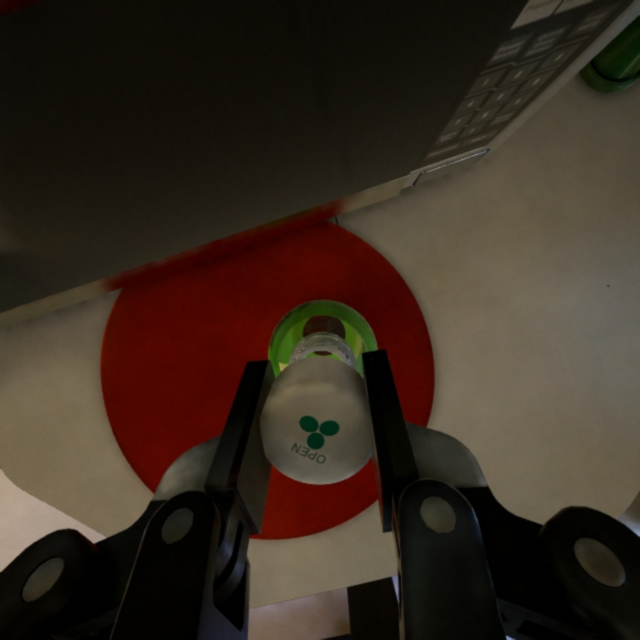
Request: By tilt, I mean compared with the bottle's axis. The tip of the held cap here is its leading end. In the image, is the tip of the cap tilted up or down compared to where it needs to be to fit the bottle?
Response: up
